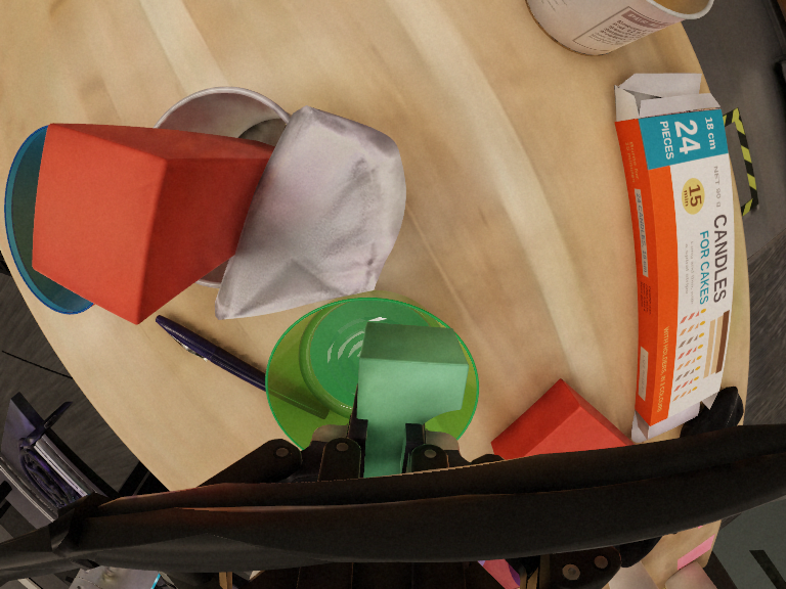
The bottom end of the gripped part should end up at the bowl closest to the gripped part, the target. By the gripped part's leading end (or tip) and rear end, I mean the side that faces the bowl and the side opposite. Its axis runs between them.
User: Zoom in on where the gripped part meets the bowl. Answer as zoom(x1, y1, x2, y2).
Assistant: zoom(210, 139, 660, 589)
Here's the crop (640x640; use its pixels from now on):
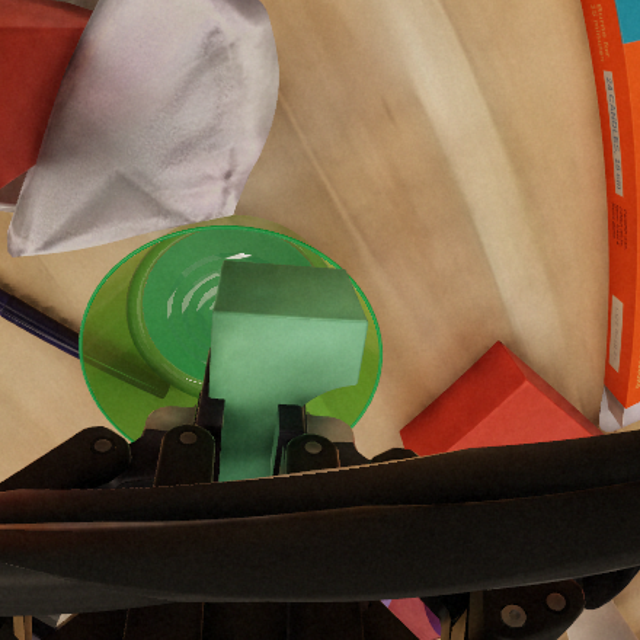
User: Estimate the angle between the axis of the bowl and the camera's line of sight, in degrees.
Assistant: 36 degrees
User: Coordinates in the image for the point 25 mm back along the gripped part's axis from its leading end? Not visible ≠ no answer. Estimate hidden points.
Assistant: (276, 414)
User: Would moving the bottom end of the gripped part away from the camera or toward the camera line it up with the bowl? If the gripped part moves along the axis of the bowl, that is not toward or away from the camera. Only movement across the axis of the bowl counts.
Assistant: Away
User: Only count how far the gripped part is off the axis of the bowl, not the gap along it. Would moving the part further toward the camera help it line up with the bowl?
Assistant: No
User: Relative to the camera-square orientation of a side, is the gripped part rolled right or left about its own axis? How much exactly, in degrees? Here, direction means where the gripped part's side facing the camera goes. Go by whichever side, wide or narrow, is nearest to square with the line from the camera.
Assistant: Right, 7 degrees
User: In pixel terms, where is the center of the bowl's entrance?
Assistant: (229, 371)
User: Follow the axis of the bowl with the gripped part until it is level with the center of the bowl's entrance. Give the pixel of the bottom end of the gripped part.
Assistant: (272, 330)
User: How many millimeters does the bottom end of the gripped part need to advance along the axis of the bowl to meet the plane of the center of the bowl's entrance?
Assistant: 25.0 mm
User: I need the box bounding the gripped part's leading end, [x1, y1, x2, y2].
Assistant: [213, 259, 346, 457]
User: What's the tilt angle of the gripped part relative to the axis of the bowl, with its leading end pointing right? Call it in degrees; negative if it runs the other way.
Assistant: +1
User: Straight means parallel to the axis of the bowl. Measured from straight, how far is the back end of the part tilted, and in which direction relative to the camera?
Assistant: 4°, toward the camera
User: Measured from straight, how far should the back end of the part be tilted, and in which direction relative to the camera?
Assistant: 4°, away from the camera
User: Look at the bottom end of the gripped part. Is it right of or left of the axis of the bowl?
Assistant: Right
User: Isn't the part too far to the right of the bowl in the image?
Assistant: Yes
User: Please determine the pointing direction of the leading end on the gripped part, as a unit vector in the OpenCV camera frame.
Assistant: [0.00, -0.27, 0.96]
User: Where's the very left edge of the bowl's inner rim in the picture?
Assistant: (82, 363)
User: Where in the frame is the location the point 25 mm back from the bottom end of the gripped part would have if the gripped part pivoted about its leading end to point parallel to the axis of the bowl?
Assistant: (276, 419)
